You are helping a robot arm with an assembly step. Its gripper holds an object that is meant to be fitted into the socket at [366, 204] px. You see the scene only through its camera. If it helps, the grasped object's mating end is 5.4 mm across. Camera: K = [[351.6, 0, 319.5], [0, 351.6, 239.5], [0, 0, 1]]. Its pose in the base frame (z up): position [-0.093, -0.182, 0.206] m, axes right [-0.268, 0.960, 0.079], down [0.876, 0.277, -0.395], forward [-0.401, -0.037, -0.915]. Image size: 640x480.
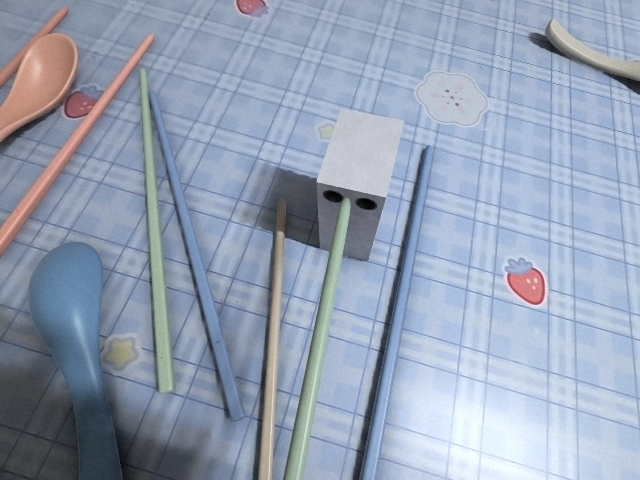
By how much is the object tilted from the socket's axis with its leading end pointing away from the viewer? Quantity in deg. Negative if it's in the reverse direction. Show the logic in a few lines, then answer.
Leading end at [346, 197]
50 mm back along its center line: [325, 306]
If it were straight, that would be at [316, 304]
The difference has a component of 0.4 px toward the viewer
At about 0.62 px/mm, that's 0.4 / 0.62 = 0.6 mm
Its back end leans asin(0.6 / 50) = 1° that way, so its leading end points away from the viewer
Answer: 1
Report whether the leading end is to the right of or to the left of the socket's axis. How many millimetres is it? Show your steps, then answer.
Leading end at [346, 197], socket at [366, 204]
Gap along the axis ≈ 1.5 mm
Pushed straight in, it lands at [347, 194]
Its miss has a component of 20.4 px to the left
Scale that way ≈ 2.22 px/mm
Offset = 20.4 / 2.22 = 9.2 mm
Answer: left, 9.2 mm
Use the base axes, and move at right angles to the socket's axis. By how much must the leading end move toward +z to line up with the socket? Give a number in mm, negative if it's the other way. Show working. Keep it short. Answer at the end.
Move to the right ≈ 9.2 mm, along [0.00, 1.00, 0.04]
Move away from the viewer ≈ 3.5 mm, along [0.00, 0.04, -1.00]
z: 9.2 × 0.04 + 3.5 × -1.0 = -3.1 mm
Answer: -3.1
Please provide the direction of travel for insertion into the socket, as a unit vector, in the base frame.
[-1.00, 0.00, 0.00]
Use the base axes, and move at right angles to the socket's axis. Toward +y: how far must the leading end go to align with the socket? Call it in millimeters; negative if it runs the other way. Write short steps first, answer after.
Move to the right ≈ 9.2 mm, along [0.00, 1.00, 0.04]
Move away from the viewer ≈ 3.5 mm, along [0.00, 0.04, -1.00]
y: 9.2 × 1.0 + 3.5 × 0.04 = 9.3 mm
Answer: 9.3
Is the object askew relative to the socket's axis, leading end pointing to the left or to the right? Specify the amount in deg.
left, 4 degrees
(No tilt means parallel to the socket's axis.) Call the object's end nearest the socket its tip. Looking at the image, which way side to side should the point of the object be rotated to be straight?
Right
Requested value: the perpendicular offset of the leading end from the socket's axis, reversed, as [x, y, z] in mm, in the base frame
[0.0, 9.3, -3.2]
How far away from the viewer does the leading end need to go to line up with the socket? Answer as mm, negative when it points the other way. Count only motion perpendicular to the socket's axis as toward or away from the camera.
3.5
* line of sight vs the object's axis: 58 degrees
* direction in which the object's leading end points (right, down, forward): [0.19, -0.89, 0.42]
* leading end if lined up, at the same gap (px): [365, 206]
